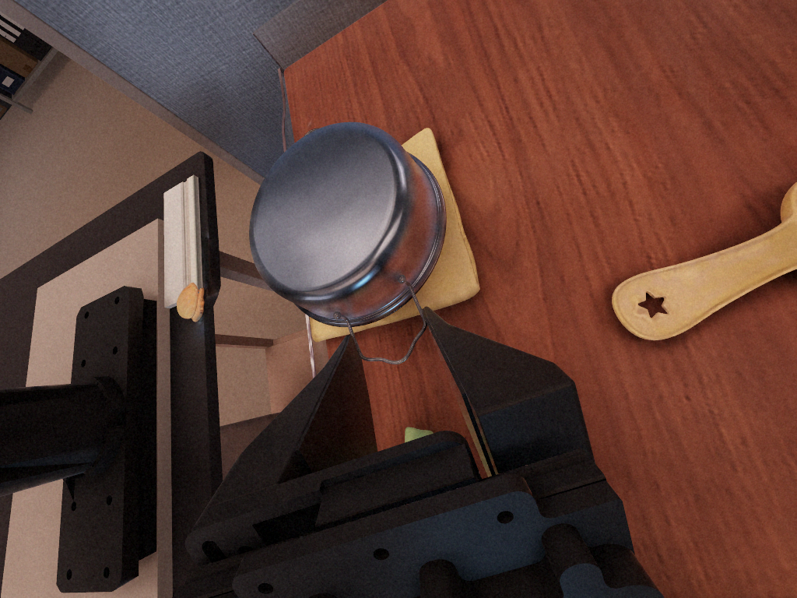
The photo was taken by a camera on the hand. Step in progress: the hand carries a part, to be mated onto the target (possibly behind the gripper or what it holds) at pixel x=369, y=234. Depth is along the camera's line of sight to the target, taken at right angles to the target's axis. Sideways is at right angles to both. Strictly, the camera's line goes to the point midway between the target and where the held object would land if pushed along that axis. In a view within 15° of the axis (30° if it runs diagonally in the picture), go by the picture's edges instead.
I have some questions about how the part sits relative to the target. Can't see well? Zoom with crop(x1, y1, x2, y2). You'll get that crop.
crop(230, 20, 600, 390)
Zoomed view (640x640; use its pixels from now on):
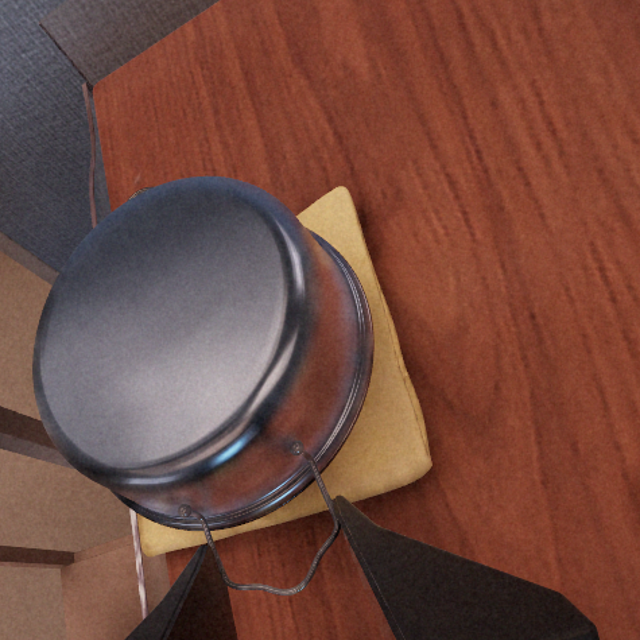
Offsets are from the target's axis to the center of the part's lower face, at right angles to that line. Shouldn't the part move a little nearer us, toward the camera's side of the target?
No
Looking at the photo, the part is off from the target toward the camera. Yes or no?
Yes
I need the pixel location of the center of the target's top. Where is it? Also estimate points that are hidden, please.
x=240, y=370
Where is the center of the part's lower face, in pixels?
x=214, y=369
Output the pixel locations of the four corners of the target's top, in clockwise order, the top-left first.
x=104, y=303, x=344, y=183, x=430, y=462, x=138, y=553
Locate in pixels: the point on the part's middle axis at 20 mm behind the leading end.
x=177, y=340
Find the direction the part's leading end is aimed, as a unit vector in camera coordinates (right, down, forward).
[0.37, 0.20, 0.91]
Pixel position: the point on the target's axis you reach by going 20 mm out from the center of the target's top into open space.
x=210, y=345
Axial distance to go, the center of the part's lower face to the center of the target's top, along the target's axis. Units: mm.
19.7 mm
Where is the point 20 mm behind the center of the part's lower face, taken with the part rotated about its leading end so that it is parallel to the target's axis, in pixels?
x=177, y=341
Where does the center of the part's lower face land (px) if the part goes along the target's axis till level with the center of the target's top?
x=243, y=391
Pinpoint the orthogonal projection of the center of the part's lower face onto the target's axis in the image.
x=211, y=346
